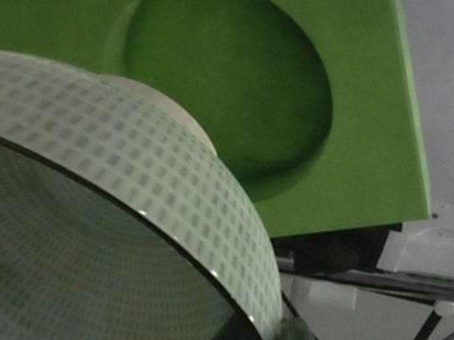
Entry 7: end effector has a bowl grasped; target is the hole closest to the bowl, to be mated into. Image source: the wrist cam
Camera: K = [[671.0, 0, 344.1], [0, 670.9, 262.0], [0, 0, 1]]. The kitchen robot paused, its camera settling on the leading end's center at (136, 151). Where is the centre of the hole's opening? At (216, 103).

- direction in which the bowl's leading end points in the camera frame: [0.23, -0.73, 0.64]
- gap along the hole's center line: 60.2 mm
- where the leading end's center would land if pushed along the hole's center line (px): (201, 73)
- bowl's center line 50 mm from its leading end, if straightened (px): (47, 259)

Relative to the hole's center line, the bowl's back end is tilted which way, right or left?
left

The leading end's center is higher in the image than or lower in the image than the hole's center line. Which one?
higher

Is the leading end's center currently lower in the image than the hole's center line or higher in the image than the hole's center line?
higher

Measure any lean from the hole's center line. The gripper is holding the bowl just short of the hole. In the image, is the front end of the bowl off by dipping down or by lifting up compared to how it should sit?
up
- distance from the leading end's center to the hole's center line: 11.1 mm
